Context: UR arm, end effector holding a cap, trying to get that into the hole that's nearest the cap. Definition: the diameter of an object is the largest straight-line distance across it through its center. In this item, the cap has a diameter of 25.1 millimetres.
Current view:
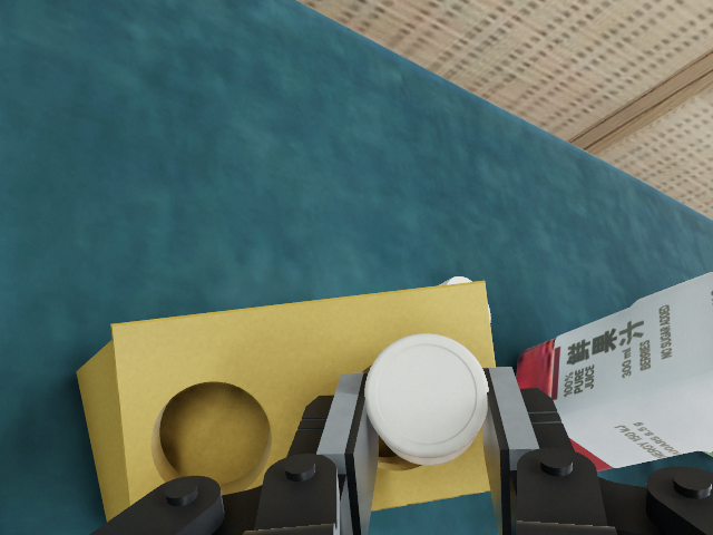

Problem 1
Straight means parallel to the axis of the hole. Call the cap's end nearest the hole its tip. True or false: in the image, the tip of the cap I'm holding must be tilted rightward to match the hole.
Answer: False
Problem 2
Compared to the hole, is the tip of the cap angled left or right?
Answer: Right.
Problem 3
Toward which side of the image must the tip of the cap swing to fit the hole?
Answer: Left
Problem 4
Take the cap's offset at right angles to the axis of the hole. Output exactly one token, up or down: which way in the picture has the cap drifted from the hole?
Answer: up
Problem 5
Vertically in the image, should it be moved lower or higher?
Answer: Lower
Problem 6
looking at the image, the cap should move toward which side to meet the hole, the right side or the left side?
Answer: the left side
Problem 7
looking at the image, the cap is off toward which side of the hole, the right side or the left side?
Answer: the right side
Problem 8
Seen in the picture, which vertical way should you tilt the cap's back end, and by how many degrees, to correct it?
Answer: Down, 16°
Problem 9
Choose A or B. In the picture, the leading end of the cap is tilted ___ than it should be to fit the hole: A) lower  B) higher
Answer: A
